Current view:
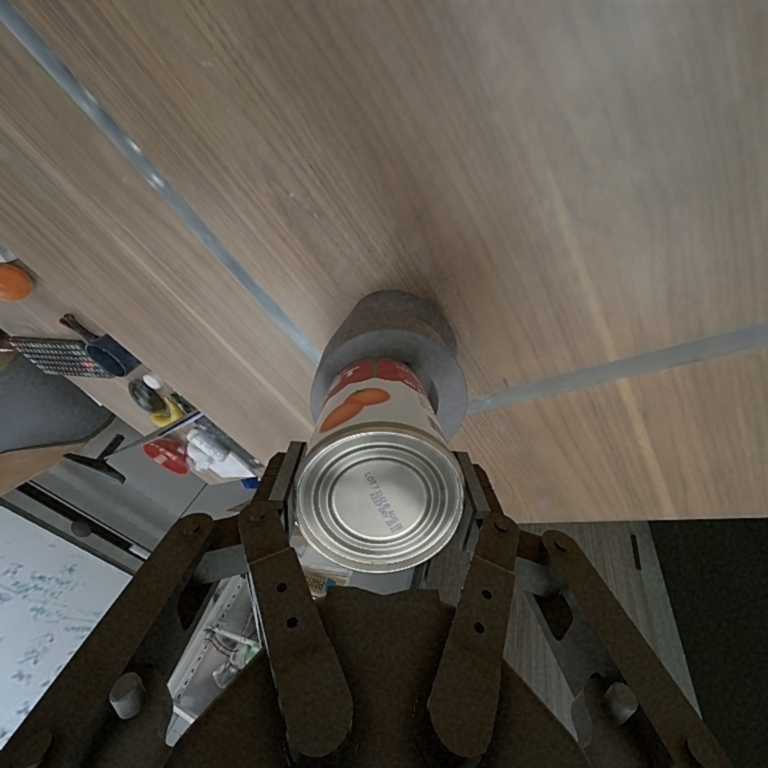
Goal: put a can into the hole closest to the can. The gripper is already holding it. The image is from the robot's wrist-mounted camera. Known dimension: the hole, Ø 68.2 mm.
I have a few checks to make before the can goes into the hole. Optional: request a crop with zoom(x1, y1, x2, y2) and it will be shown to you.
zoom(240, 290, 530, 580)
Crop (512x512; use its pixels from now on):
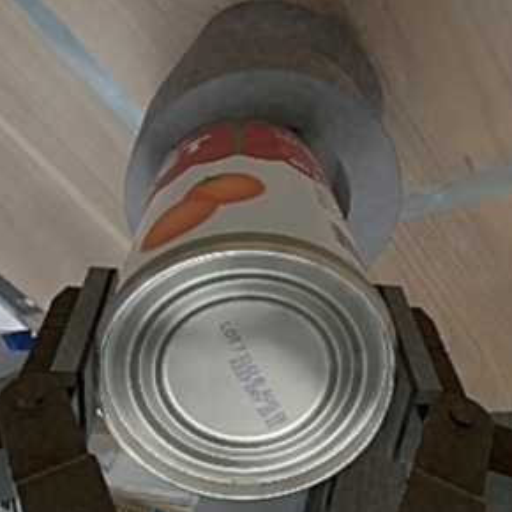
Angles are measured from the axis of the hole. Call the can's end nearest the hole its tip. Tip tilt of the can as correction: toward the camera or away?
As correction, the tip should be tilted 7° toward the camera.
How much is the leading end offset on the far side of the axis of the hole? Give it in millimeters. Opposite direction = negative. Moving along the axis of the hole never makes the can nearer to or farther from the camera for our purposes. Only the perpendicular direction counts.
-5.2
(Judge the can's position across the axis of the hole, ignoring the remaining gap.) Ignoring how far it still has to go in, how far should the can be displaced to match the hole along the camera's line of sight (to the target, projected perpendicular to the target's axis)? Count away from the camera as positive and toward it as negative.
+5.2 mm
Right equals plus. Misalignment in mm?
-8.9 mm
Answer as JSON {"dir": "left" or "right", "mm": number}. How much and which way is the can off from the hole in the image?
{"dir": "left", "mm": 8.9}
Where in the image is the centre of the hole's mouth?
[264, 205]
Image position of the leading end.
[241, 202]
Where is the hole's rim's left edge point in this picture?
[177, 213]
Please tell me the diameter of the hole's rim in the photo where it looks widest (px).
173 px
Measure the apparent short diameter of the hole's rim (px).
152 px
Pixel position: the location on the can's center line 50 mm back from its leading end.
[243, 266]
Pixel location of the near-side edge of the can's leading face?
[232, 116]
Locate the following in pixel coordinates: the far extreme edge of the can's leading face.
[249, 279]
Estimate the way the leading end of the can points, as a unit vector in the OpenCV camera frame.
[-0.03, -0.33, 0.94]
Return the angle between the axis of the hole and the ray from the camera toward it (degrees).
30°
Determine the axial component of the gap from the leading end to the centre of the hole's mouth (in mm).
5.0 mm
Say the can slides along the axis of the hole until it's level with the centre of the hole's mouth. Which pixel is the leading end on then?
[240, 195]
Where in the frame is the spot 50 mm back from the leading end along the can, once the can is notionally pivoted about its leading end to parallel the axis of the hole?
[245, 282]
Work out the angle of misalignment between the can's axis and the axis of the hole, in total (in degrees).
7°
